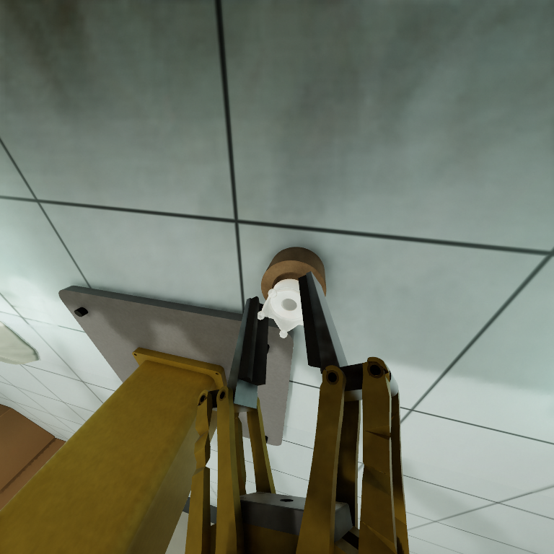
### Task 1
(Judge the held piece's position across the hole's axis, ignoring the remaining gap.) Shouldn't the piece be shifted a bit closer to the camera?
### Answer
No
